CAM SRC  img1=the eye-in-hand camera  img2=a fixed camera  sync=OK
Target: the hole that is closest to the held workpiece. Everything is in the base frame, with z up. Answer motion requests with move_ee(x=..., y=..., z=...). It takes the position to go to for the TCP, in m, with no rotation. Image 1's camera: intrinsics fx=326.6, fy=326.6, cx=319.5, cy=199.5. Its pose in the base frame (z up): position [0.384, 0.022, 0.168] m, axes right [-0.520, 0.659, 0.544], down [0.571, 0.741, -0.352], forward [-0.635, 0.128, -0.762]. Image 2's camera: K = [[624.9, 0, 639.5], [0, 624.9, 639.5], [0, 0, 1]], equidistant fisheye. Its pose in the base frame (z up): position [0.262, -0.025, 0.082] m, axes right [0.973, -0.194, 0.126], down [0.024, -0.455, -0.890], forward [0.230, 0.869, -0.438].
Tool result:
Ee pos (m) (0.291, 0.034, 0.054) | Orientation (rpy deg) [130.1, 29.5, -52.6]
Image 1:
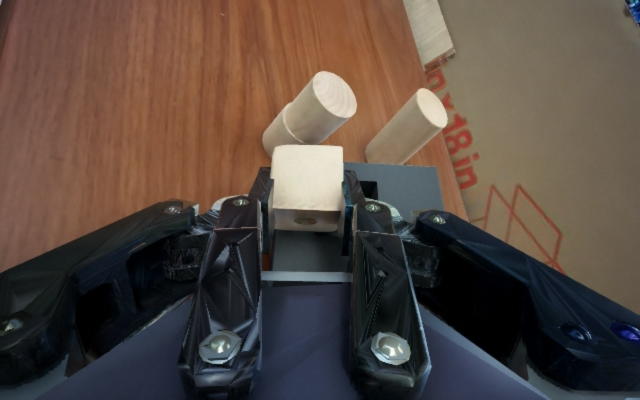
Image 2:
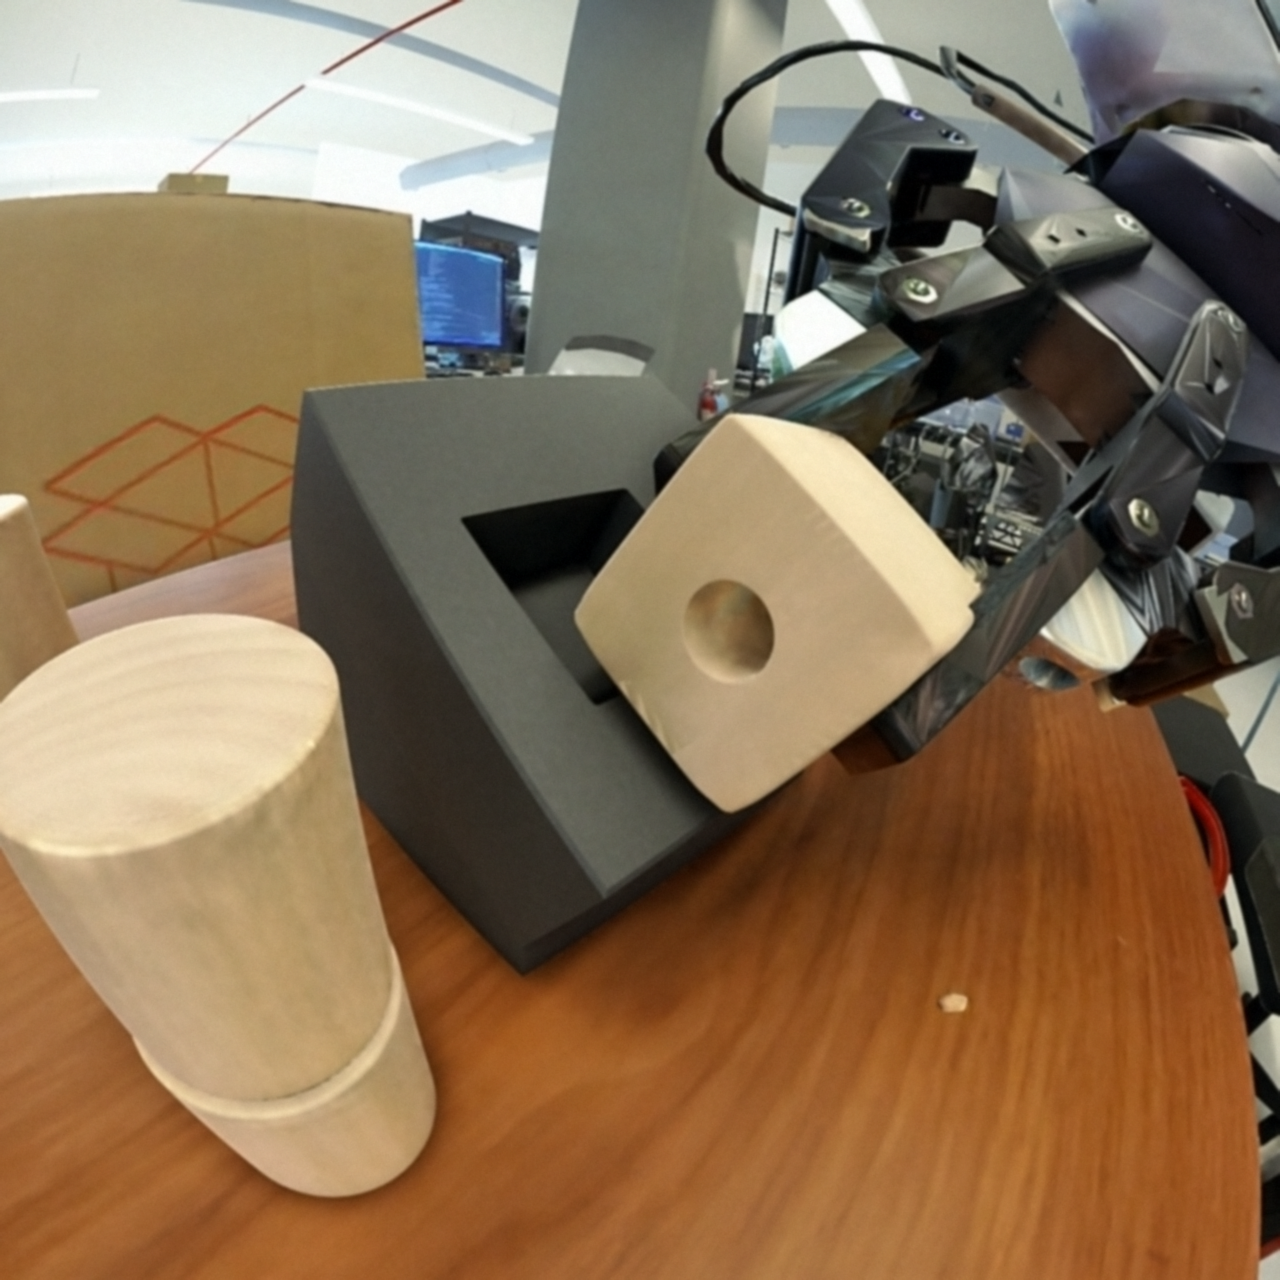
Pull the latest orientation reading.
[130.1, 29.5, -52.6]
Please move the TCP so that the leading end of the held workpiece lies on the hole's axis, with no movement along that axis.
move_ee(x=0.281, y=0.048, z=0.064)
